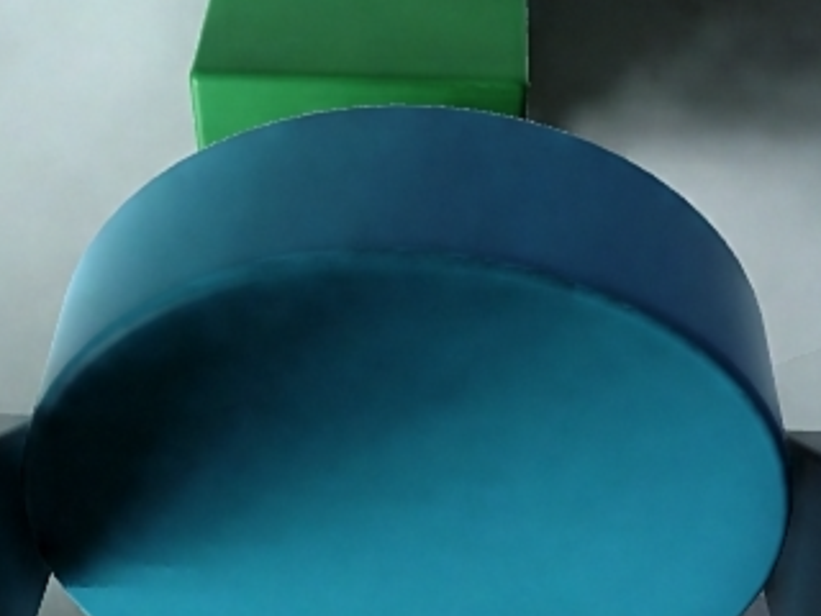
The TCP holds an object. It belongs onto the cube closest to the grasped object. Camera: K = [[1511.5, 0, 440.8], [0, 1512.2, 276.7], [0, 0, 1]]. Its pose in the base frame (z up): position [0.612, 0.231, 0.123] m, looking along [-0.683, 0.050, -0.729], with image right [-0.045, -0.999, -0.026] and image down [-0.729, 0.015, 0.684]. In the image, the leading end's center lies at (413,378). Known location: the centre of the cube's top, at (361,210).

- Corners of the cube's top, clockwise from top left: (183,72), (533,83), (514,330), (212,320)
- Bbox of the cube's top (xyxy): [183, 72, 533, 330]
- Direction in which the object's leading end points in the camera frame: [0.02, -0.69, 0.72]
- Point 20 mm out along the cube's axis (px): (343,386)
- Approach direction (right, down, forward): [0.03, -0.68, 0.73]
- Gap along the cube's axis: 1.97 cm
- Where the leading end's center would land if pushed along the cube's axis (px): (422,205)
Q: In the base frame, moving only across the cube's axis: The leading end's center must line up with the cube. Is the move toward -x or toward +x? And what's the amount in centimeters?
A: 0.04 cm -x
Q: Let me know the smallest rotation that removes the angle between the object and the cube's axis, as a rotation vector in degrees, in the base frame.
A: [-1, 0, 0]
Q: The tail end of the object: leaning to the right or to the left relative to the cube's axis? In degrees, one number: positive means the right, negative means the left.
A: 1
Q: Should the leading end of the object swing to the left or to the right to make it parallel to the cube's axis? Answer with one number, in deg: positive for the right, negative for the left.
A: 1
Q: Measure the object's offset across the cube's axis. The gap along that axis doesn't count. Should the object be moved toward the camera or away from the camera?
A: away from the camera
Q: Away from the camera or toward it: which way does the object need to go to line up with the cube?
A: away
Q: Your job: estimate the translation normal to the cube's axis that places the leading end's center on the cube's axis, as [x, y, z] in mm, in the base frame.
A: [-0.4, 5.2, 0.0]
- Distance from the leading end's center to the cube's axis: 0.52 cm
